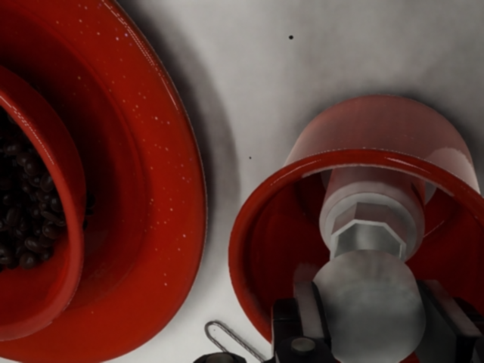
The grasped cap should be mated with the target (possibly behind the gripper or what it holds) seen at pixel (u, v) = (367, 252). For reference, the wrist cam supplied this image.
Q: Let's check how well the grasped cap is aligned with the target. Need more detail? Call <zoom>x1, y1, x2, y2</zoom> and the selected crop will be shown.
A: <zoom>250, 163, 450, 363</zoom>
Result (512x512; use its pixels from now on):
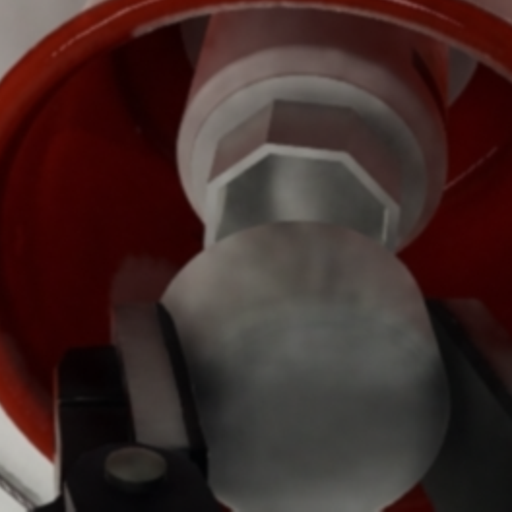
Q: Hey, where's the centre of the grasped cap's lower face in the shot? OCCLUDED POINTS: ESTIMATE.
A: (288, 341)
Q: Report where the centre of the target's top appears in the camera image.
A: (301, 229)
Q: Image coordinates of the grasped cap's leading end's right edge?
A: (426, 346)
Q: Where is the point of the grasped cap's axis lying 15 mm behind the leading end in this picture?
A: (313, 423)
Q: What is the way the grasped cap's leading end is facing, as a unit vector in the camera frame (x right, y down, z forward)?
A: [0.02, -0.39, 0.92]
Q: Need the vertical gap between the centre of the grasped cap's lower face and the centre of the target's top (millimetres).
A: 24.3 mm
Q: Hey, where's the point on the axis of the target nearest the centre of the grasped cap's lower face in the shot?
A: (284, 343)
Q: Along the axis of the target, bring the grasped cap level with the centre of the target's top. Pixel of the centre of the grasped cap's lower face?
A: (304, 227)
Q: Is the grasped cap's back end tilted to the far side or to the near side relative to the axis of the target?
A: near side
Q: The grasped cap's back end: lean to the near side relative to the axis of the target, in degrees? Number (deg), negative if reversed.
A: 4
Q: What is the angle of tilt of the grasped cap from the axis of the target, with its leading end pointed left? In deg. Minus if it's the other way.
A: 15
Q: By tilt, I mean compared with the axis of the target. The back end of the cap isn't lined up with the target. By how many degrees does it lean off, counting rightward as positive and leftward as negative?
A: +15°
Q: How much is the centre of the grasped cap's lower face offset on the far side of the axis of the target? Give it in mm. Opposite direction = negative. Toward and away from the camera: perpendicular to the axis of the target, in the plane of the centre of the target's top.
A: -0.4
